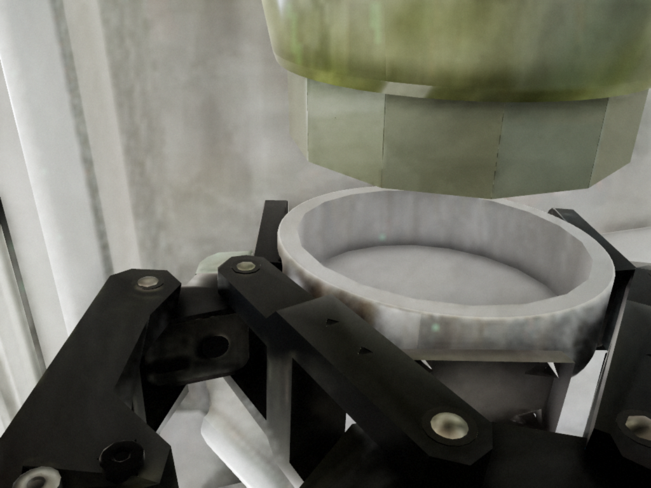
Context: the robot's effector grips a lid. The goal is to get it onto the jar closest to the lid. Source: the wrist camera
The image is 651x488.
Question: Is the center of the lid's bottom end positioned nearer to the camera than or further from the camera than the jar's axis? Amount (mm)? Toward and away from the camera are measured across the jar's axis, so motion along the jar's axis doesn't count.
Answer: 0.0 mm
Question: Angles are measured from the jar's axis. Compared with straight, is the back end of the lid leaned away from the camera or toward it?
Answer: Toward the camera
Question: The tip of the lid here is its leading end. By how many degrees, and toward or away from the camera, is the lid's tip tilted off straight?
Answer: 5.9 degrees, away from the camera.
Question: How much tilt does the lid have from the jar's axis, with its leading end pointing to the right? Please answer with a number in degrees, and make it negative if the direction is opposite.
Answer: +1.4
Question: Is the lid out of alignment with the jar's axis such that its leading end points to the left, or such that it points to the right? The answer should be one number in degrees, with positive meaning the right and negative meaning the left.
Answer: +1.4
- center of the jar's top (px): (451, 135)
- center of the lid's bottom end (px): (439, 234)
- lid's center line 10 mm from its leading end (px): (434, 273)
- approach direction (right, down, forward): [0.00, -0.88, -0.48]
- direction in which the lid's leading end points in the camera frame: [0.05, -0.92, -0.39]
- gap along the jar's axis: 23.8 mm
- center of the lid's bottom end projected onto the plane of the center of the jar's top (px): (450, 135)
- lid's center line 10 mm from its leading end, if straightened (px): (435, 271)
